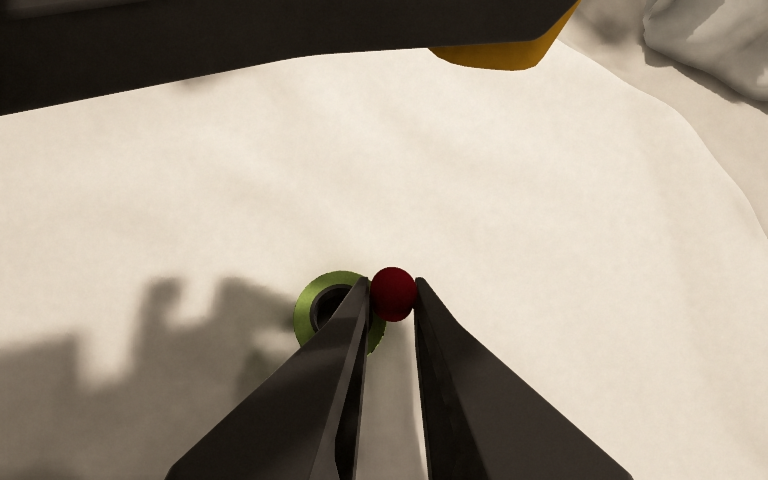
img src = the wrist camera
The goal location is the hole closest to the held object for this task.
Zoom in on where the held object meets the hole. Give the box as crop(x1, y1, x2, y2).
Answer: crop(270, 200, 540, 470)
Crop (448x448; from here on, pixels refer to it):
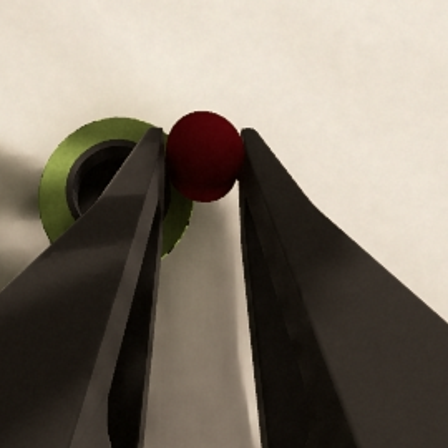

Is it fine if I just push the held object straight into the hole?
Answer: No. Swing the held object's tail end 2 degrees to the right and 4 degrees toward the top of the picture, pivoting on its lower end. Move the held object 19 mm to the left and 6 mm toward the bottom of the picture. Then slide it straight in.

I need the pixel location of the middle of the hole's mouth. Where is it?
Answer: (118, 191)

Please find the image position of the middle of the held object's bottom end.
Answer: (201, 163)

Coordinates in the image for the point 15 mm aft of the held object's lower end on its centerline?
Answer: (209, 155)

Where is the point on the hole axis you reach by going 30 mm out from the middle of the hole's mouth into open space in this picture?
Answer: (116, 168)

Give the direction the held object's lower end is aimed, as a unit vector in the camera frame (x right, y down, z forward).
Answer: [-0.08, 0.30, 0.95]

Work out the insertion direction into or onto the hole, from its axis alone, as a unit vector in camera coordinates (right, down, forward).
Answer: [-0.12, 0.37, 0.92]

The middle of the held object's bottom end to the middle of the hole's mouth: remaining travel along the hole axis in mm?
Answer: Can't tell exactly when looking along the axis: about 0 to 7 mm. A look from the side would settle it.

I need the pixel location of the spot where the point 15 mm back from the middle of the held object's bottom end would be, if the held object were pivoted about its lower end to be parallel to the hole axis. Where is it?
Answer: (212, 149)

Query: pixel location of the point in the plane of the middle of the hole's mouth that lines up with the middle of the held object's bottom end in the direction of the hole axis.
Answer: (199, 166)
